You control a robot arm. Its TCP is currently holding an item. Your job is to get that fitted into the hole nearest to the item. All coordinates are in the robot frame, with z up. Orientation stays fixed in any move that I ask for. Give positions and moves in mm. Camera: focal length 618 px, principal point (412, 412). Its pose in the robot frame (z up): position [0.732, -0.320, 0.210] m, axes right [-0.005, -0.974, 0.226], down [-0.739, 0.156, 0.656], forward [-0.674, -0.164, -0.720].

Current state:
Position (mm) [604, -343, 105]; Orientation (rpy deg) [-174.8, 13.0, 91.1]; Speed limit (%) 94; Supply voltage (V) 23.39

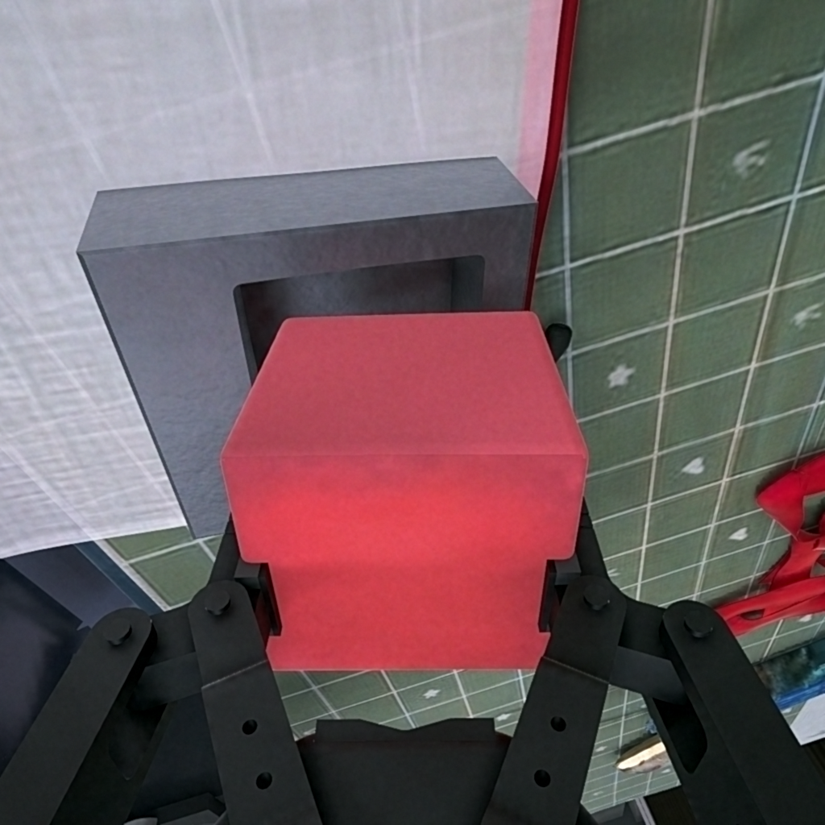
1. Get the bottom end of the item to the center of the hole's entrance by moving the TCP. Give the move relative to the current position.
[0, 9, -26]
